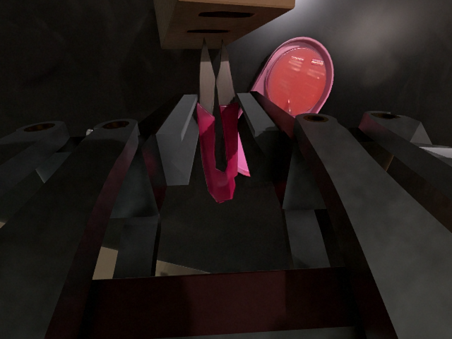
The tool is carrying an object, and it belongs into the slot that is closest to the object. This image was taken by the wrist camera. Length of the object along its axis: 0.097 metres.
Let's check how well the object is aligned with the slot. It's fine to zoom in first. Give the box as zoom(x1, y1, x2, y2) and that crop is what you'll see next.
zoom(130, 0, 300, 170)
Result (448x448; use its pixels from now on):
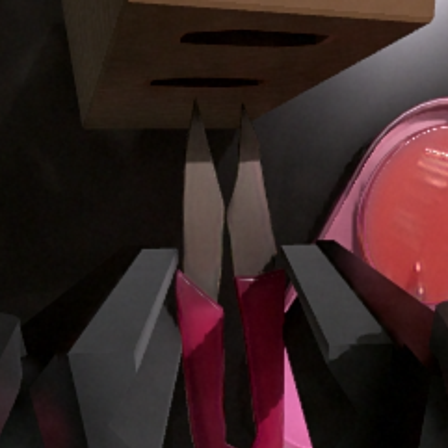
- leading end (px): x=218, y=97
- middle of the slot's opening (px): x=208, y=82
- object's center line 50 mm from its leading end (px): x=235, y=355
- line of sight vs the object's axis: 79.0°
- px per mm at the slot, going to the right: 5.2
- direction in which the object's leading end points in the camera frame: [-0.05, -0.92, -0.40]
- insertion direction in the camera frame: [-0.06, -0.91, -0.41]
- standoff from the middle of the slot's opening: 3 mm
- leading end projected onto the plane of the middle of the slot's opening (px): x=217, y=78
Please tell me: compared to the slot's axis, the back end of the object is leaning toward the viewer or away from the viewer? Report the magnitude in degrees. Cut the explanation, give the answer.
toward, 0.4°
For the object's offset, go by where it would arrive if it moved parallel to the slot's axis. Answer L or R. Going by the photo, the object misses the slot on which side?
R
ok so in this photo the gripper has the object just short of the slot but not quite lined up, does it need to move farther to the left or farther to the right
farther to the left
